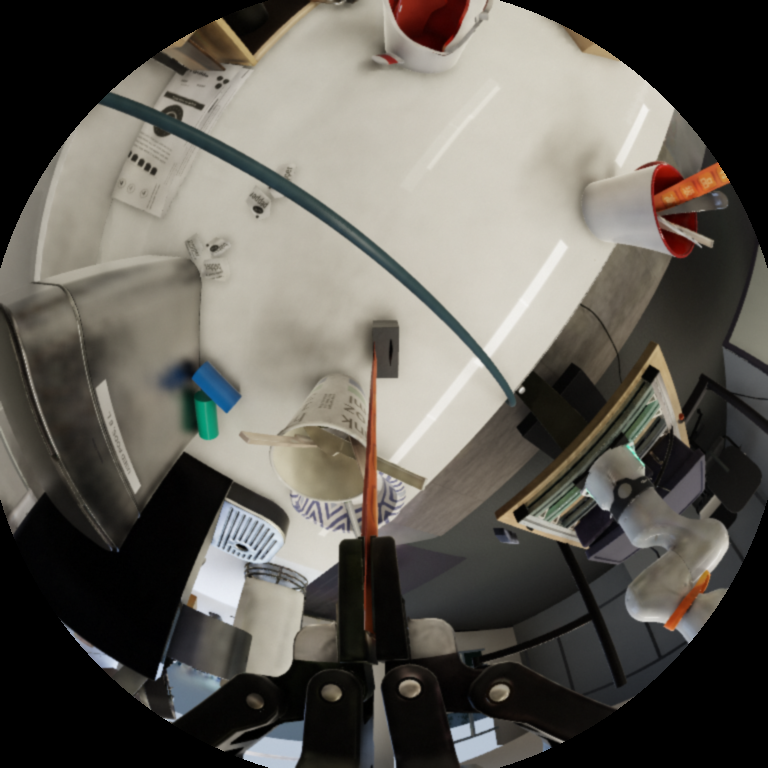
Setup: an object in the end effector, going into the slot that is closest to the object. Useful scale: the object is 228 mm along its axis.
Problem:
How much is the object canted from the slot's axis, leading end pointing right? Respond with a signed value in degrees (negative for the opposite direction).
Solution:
0

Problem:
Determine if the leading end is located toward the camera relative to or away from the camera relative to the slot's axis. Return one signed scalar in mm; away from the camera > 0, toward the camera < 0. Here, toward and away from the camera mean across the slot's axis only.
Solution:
0

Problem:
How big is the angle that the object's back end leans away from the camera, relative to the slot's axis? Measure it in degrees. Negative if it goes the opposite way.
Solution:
-2

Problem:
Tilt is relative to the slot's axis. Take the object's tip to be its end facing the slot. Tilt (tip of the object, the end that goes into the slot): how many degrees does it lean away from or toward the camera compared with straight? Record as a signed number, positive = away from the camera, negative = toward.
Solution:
2°
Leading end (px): (374, 354)
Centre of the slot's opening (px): (390, 352)

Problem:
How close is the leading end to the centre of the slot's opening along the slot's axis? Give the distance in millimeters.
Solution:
Unclear at this size: probably 0 to 7 mm. A closer look would help.
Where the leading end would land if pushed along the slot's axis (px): (374, 354)
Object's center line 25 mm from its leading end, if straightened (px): (374, 364)
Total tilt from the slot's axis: 2 degrees
